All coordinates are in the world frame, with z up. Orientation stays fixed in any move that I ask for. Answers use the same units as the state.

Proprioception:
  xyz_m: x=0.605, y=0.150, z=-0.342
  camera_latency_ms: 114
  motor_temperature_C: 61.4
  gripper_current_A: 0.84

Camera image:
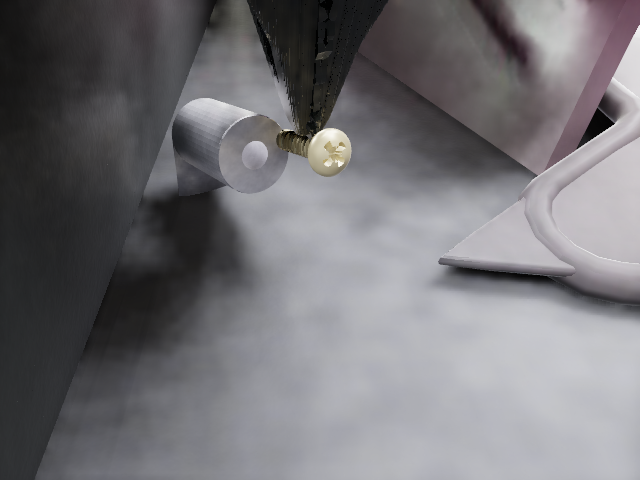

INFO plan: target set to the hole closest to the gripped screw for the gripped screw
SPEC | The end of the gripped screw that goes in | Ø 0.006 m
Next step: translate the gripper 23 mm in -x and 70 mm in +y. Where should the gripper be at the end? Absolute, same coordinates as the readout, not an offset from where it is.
x=0.582, y=0.220, z=-0.342
